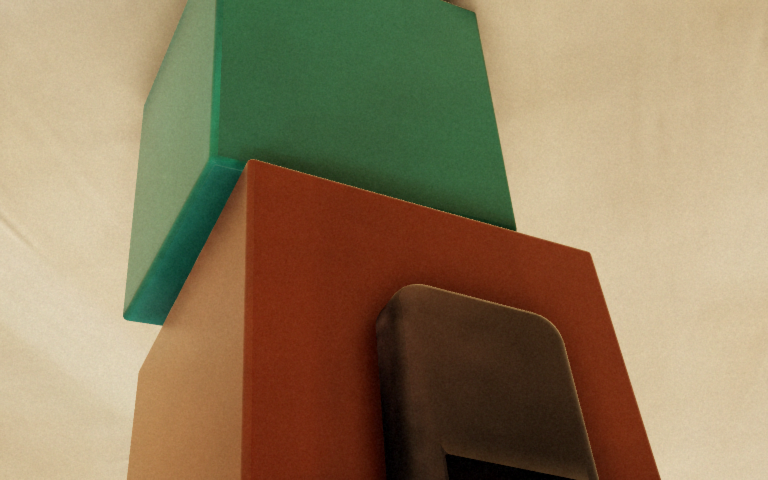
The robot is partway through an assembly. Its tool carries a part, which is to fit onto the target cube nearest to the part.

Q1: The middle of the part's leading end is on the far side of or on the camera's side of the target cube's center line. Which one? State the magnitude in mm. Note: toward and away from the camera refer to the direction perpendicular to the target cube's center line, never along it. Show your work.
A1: Leading end at (353, 313), target cube at (310, 279)
Gap along the axis ≈ 5.1 mm
Pushed straight on, it lands at (351, 283)
Its miss has a component of 5.5 px away from the camera
Scale that way ≈ 3.33 px/mm
Offset = 5.5 / 3.33 = 1.7 mm
=> far side, 1.7 mm

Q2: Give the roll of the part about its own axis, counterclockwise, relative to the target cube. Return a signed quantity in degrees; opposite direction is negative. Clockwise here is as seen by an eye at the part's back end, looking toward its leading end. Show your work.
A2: Across its leading end, its midline runs from (185, 277) to (496, 343)
Matched to the target cube, that would run from (185, 277) to (495, 343)
So it's rolled about 0°
=> 0

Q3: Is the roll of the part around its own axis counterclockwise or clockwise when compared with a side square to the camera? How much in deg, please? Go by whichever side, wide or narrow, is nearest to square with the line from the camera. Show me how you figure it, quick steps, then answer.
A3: Across its leading end, its midline runs from (185, 277) to (496, 343)
Square to the camera, that would run from (181, 328) to (522, 298)
So it's rolled about 28° clockwise
=> clockwise, 28 deg

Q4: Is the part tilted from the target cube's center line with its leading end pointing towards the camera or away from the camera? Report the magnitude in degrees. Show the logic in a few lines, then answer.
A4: If it were straight, the part would be seen about 63° from end-on
It's seen about 55° from end-on
Its back end leans 63 - 55 = 8° towards the camera, so its leading end points away from the camera
=> away, 8 deg
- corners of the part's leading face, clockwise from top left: (248, 154), (591, 249), (421, 416), (137, 370)
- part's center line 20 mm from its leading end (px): (363, 437)
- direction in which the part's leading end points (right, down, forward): [-0.09, -0.77, 0.64]
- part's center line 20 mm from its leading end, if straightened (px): (360, 445)
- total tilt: 7 deg
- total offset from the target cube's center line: 6.3 mm
